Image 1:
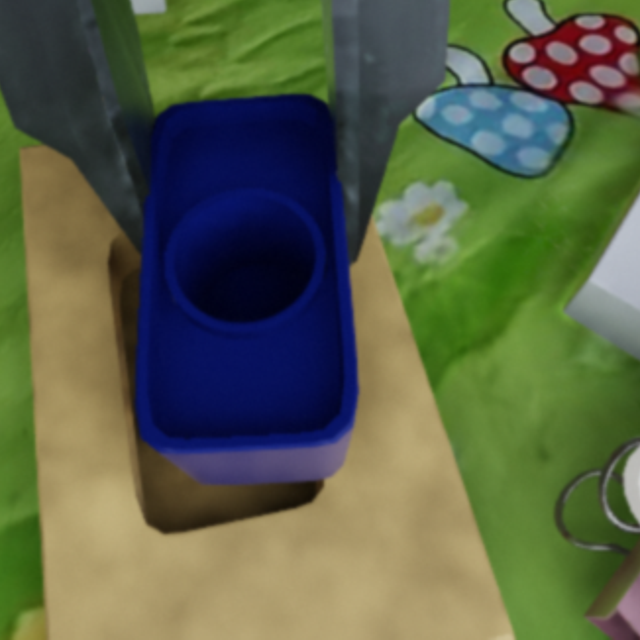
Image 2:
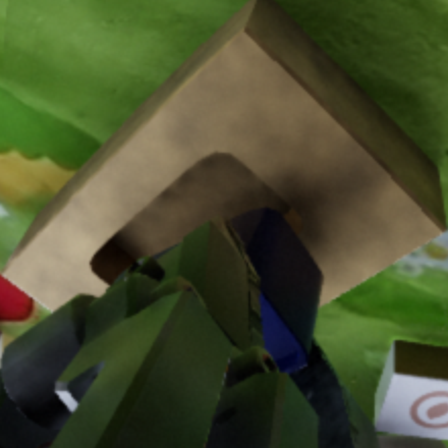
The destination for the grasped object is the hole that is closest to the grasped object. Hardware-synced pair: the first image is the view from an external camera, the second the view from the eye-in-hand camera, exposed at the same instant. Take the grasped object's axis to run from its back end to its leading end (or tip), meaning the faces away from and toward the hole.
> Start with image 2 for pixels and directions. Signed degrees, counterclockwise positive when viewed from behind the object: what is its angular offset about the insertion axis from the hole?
-10.3
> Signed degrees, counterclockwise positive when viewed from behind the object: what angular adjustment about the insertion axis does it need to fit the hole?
+10.3
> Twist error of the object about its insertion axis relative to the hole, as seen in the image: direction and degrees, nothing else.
clockwise 10.3°
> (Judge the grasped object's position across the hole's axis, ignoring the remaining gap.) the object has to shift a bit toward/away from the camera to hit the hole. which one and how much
toward, 3.0 mm
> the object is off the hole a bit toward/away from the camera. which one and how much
away, 3.0 mm
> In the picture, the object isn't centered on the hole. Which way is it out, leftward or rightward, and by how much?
Rightward, 7.9 mm
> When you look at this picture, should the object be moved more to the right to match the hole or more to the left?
left
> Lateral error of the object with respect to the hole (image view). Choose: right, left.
Right
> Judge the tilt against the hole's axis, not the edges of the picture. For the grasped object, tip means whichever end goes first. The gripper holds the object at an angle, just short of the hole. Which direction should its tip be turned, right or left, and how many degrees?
Left, 6.9 degrees
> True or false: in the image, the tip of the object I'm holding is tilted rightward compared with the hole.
True
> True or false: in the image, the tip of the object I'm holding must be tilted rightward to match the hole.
False
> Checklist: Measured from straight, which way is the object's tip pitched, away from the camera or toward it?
The tip is pitched 1.8° away from the camera.
